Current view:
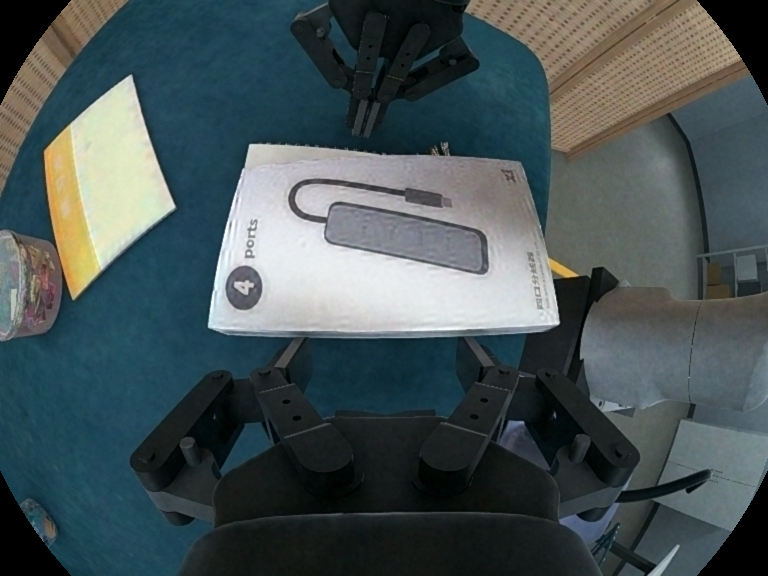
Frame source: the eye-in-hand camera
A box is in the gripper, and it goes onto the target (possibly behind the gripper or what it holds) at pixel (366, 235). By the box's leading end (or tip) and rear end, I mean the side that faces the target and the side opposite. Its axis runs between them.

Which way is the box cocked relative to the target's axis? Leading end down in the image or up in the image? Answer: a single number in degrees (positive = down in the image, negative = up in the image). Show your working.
Leading end at (385,246)
20 mm back along its center line: (385,229)
If it were straight, that would be at (395,239)
The difference has a component of 9.3 px up in the image
At about 1.79 px/mm, that's 9.3 / 1.79 = 5.2 mm
Its rear end leans asin(5.2 / 20) = 15° that way, so its leading end points down in the image
So: 15
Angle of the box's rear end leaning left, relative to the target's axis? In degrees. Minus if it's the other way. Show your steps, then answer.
Leading end at (385,246)
20 mm back along its center line: (385,229)
If it were straight, that would be at (395,239)
The difference has a component of 9.2 px left
At about 1.79 px/mm, that's 9.2 / 1.79 = 5.1 mm
Its rear end leans asin(5.1 / 20) = 15° that way, so its leading end points right
So: 15
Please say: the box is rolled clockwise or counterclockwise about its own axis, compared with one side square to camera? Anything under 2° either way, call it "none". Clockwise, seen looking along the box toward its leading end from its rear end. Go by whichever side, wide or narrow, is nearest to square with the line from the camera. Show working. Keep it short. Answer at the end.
Across its leading end, its midline runs from (238,252) to (534,247)
Square to the camera, that would run from (238,255) to (533,244)
So it's rolled about 1° clockwise
So: none
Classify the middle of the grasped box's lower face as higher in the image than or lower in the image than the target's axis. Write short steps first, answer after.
Leading end at (385,246), target at (366,235)
Gap along the axis ≈ 54.9 mm
Pushed straight on, it lands at (368,259)
Its miss has a component of 24.5 px down in the image
Scale that way ≈ 1.24 px/mm
Offset = 24.5 / 1.24 = 19.8 mm
So: lower
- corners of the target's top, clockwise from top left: (249,143), (477,173), (480,331), (226,324)
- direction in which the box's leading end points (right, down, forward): [0.02, 0.32, 0.95]
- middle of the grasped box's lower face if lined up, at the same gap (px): (383,214)
